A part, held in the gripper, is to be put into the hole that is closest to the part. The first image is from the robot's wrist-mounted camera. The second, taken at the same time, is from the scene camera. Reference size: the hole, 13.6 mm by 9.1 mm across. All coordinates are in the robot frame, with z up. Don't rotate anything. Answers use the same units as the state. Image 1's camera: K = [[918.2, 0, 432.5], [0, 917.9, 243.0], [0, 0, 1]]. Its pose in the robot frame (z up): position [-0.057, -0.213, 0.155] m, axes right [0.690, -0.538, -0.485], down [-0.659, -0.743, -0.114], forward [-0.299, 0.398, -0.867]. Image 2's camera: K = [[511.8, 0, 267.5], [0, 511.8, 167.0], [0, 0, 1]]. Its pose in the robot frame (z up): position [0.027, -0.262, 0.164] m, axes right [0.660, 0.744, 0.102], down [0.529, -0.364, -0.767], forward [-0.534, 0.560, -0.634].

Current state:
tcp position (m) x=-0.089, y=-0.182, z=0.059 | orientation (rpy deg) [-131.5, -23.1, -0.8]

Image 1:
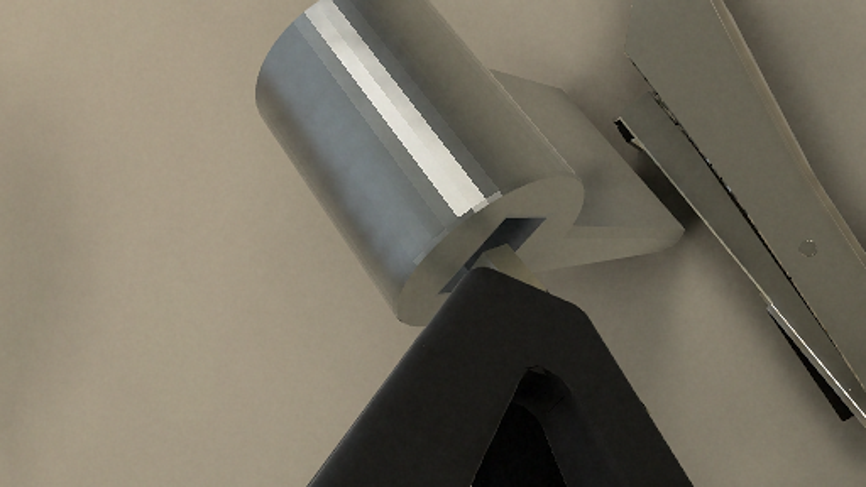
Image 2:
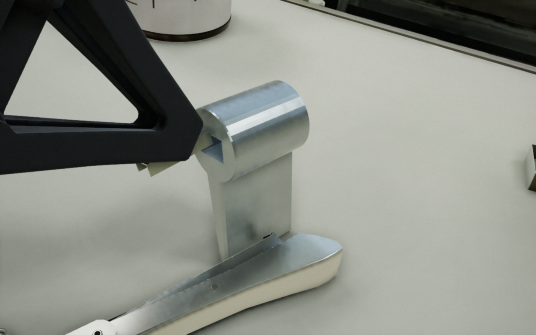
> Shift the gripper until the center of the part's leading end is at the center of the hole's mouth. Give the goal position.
x=-0.087, y=-0.180, z=0.055

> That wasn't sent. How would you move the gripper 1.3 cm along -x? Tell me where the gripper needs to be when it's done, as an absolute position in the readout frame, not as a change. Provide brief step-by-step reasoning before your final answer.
Now at x=-0.089, y=-0.182, z=0.059
Move by x=-0.013, y=0.000, z=0.000
x: -0.089 - 0.013 = -0.102
y: -0.182 + 0.000 = -0.182
z: 0.059 + 0.000 = 0.059
Final answer: x=-0.102, y=-0.182, z=0.059
